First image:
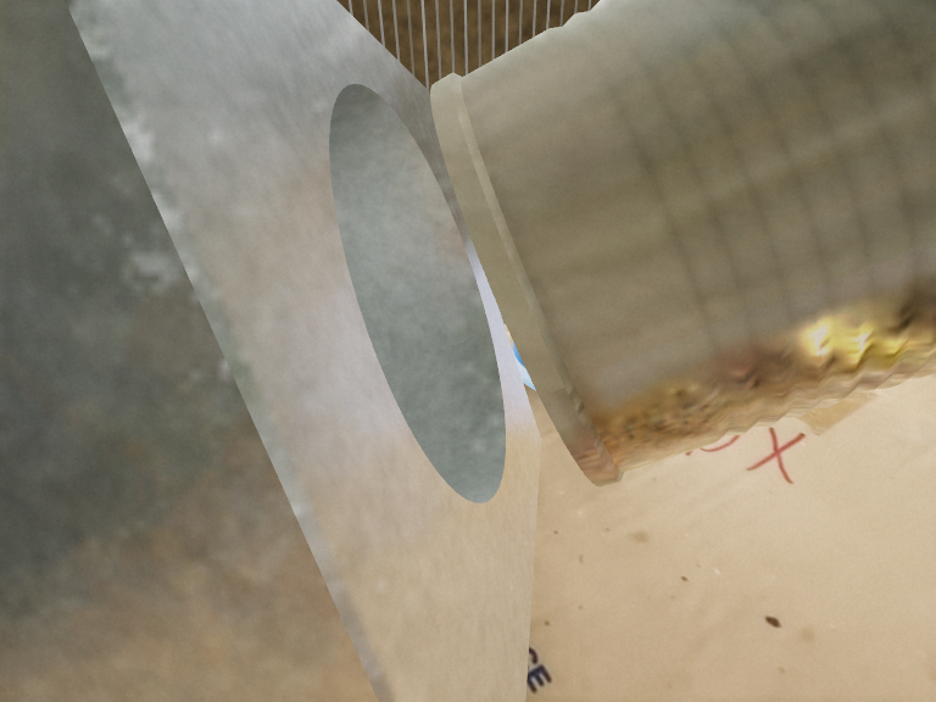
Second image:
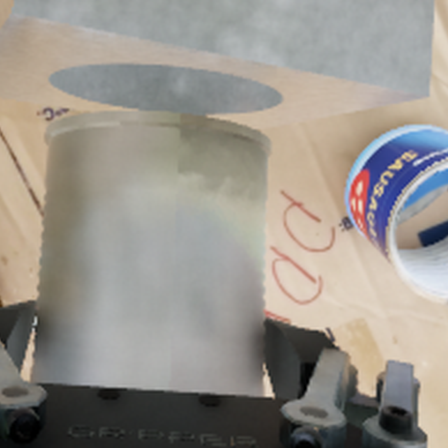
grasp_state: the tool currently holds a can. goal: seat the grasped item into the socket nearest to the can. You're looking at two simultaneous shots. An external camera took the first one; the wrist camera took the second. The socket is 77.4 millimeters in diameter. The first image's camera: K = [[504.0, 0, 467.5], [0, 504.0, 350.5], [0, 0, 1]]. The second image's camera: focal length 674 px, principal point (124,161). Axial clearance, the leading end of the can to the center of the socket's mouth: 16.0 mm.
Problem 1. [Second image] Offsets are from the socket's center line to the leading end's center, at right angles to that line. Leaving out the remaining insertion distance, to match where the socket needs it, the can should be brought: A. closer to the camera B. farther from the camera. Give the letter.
A
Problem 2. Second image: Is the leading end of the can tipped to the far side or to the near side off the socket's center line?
Far side
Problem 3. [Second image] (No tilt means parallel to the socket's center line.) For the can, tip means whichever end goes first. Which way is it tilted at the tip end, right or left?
left
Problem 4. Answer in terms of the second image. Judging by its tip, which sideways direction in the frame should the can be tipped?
Right
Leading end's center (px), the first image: (528,285)
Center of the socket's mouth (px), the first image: (442,295)
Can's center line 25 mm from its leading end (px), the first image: (663,227)
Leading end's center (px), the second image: (157,140)
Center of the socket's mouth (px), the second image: (164,92)
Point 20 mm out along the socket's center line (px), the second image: (159,151)
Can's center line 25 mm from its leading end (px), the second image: (152,214)
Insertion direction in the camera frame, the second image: [0.10, -0.99, 0.10]
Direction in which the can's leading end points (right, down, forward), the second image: [0.07, -0.98, 0.20]
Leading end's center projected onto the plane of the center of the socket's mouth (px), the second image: (161,94)
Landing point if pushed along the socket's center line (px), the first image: (448,310)
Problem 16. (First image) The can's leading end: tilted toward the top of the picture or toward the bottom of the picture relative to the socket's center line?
Down
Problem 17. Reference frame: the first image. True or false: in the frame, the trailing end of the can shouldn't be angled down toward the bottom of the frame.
False
